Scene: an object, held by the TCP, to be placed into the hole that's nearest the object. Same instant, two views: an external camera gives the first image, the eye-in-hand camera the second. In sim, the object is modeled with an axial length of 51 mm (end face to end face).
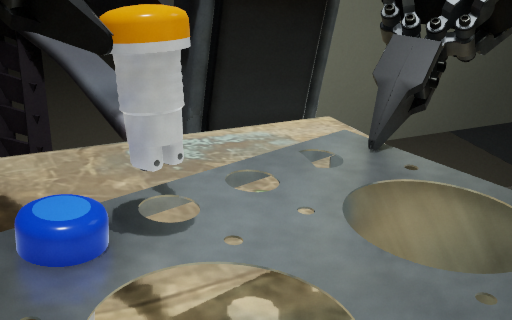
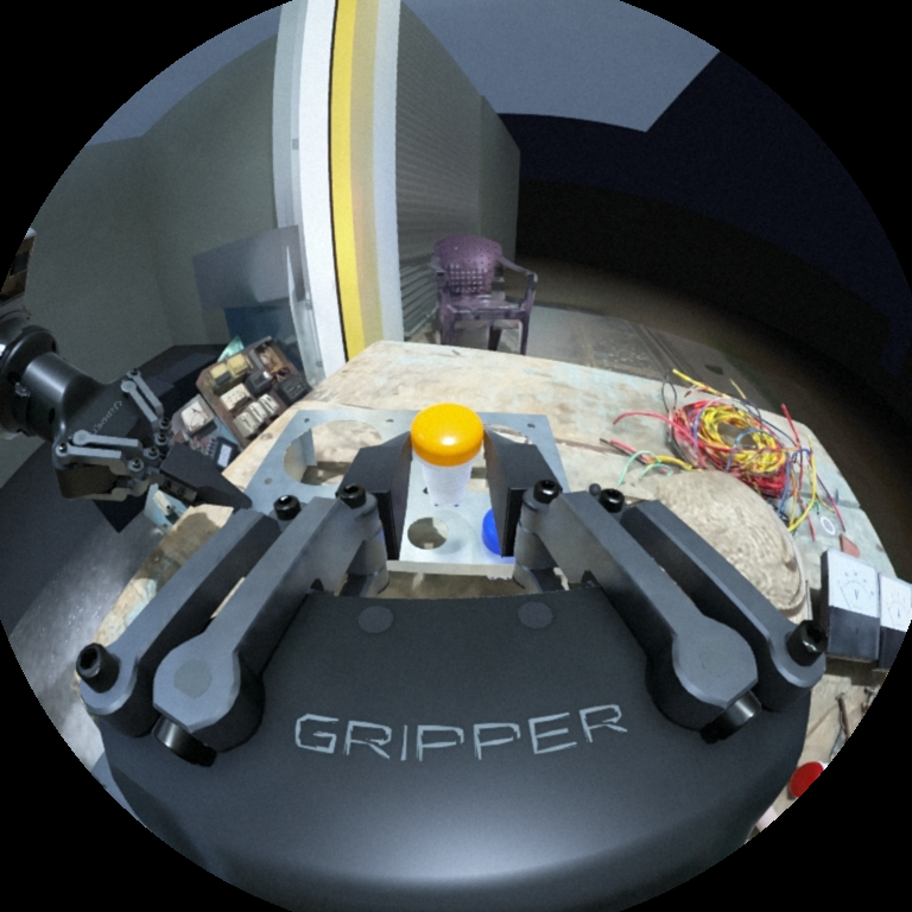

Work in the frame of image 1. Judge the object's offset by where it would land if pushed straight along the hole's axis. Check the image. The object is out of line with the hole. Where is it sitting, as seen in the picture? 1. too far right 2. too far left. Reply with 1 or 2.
2
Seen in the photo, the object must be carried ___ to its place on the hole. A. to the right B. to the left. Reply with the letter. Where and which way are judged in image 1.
A
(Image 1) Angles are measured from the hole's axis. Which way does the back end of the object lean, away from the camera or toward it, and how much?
Away from the camera, 7 degrees.
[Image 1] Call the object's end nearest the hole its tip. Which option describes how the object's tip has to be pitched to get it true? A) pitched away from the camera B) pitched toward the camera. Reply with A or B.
A
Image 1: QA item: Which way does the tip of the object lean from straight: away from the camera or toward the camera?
The tip leans 7° toward the camera.
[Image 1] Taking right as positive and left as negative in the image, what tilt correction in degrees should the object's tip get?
-6°
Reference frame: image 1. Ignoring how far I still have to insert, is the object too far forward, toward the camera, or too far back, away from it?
It's too far forward.
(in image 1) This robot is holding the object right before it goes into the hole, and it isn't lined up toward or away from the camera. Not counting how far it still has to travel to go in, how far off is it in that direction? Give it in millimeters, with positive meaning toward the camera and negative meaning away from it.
+10.4 mm
